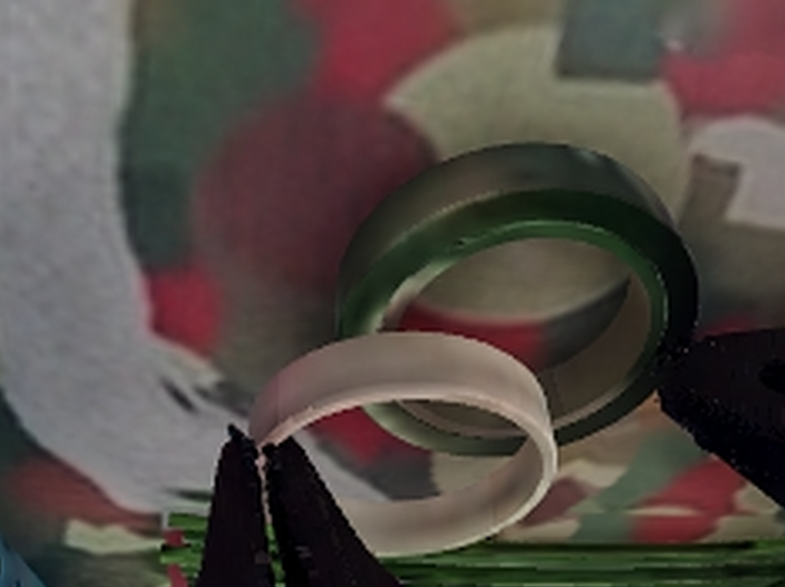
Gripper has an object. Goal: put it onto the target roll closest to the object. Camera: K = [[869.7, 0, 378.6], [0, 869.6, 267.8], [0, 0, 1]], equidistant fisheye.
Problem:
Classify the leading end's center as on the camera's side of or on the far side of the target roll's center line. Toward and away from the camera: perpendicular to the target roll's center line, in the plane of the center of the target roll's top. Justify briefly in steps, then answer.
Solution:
Leading end at (398, 432), target roll at (525, 343)
Gap along the axis ≈ 9.0 mm
Pushed straight on, it lands at (394, 392)
Its miss has a component of 24.0 px away from the camera
Scale that way ≈ 4.04 px/mm
Offset = 24.0 / 4.04 = 5.9 mm
Answer: Far side

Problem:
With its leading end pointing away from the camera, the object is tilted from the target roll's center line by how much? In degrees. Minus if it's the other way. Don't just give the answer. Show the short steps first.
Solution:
If it were straight, the object would be seen about 50° from end-on
It's seen about 54° from end-on
Its back end leans 54 - 50 = 4° away from the camera, so its leading end points towards the camera
Answer: -4

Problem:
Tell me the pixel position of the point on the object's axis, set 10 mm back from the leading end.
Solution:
(402, 482)

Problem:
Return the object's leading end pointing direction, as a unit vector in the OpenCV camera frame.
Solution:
[-0.05, -0.69, 0.73]
